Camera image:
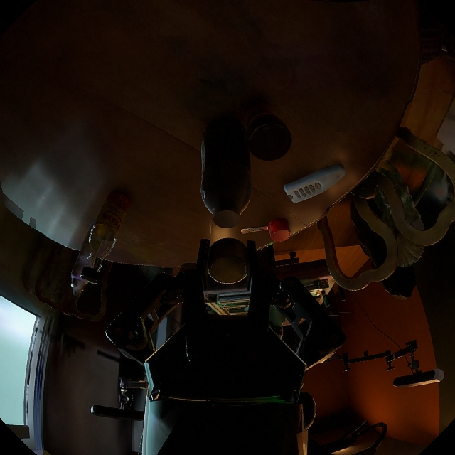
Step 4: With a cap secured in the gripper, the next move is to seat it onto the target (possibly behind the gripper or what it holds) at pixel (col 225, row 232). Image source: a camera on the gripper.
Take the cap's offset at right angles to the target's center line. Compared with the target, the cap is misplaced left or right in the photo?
Right
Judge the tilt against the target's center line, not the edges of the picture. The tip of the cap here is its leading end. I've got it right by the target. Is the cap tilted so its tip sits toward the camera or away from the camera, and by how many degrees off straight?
Tip away from the camera, 18.4°
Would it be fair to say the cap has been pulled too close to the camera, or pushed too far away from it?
pushed
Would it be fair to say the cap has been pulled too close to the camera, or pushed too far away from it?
pushed
